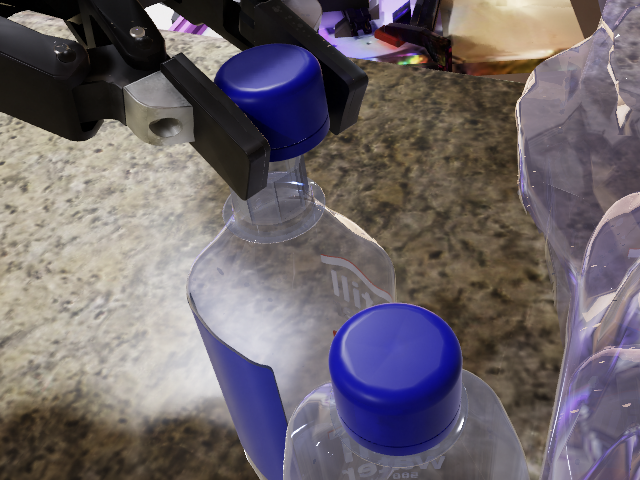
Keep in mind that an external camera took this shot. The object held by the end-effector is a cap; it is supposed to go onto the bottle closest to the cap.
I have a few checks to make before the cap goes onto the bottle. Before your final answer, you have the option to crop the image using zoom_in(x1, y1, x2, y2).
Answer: zoom_in(210, 10, 430, 230)
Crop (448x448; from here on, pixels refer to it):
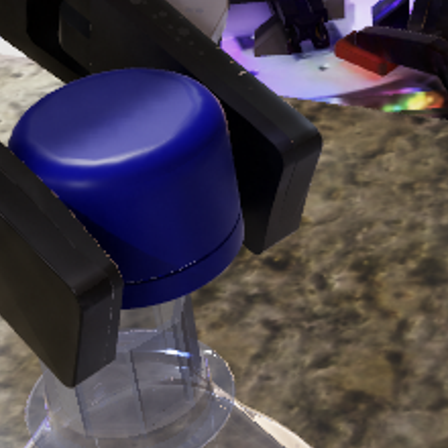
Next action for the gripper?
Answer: Move the cap 6.0 mm to the left and 3.8 mm further from the camera. Then slide it straight on.
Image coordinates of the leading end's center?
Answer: (140, 245)
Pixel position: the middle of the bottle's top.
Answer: (109, 303)
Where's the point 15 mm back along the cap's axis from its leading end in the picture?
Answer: (119, 152)
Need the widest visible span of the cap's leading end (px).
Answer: 211
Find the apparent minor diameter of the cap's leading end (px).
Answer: 119
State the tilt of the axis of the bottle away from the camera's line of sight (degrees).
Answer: 53
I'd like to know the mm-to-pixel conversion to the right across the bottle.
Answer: 6.9
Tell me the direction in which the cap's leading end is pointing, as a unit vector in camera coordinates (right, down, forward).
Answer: [0.15, 0.71, 0.68]
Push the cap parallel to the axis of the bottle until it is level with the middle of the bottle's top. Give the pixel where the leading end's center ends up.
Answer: (153, 310)
